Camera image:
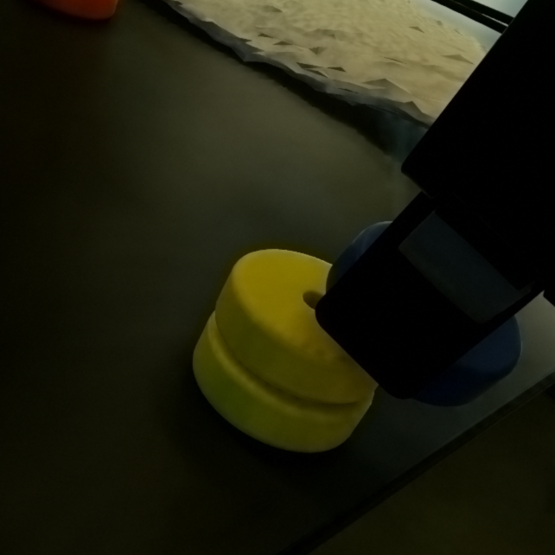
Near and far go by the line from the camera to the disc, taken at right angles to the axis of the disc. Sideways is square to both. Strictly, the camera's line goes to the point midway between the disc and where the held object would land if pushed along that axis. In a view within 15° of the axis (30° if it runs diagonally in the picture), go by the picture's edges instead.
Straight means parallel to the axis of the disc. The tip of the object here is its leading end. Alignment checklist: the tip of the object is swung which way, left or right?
left
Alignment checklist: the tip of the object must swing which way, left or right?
right
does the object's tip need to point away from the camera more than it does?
no
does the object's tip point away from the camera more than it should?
yes
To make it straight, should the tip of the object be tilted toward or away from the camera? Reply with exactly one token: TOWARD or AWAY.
TOWARD
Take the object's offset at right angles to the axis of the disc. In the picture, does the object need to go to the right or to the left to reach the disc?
It needs to go to the left.
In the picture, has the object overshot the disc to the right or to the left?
It has overshot to the right.
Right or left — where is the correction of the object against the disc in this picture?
Left
